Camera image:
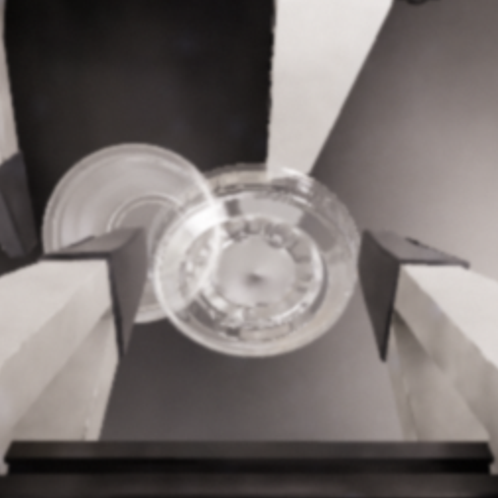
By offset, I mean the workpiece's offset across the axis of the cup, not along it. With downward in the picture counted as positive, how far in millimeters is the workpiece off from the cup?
+7.1 mm
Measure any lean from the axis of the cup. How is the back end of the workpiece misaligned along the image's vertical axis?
Tilted down
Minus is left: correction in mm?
-29.2 mm
